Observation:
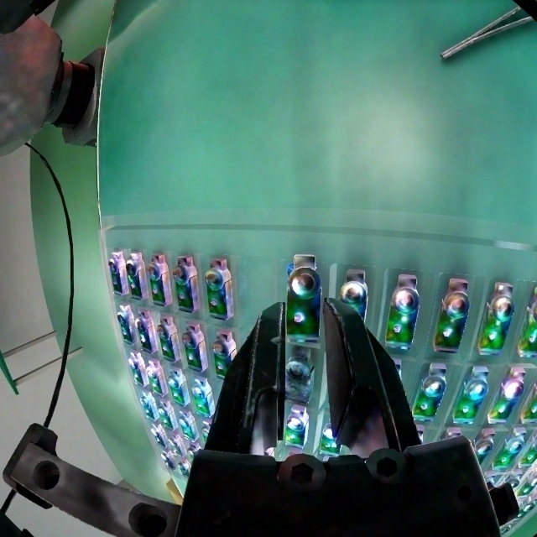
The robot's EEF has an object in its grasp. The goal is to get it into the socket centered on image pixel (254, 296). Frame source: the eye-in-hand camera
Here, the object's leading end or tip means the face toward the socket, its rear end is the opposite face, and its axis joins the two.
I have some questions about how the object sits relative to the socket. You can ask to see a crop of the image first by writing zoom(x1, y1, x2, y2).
zoom(160, 130, 450, 420)
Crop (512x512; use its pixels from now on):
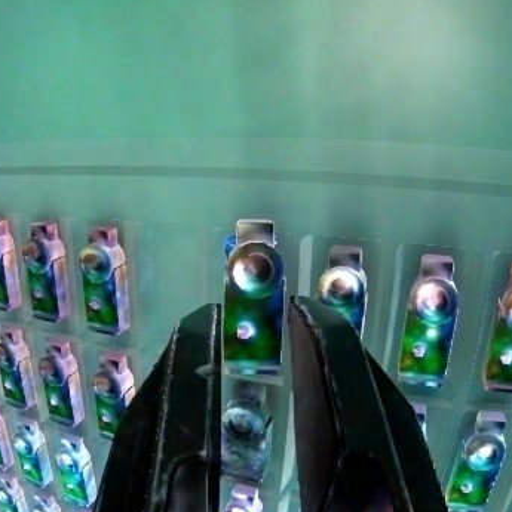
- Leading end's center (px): (252, 292)
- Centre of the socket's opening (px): (167, 294)
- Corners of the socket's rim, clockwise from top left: (130, 220), (201, 226), (202, 364), (137, 351)
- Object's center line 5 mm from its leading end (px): (254, 297)
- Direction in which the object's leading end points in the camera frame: [0.07, -0.12, 0.99]
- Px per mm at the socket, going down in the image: 3.3
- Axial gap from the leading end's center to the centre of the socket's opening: 16 mm
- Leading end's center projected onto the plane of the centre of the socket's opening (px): (271, 273)
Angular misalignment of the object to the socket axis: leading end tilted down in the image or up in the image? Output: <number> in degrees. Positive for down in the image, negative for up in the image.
+8
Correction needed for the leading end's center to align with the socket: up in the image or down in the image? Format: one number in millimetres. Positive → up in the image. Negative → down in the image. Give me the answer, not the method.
-10
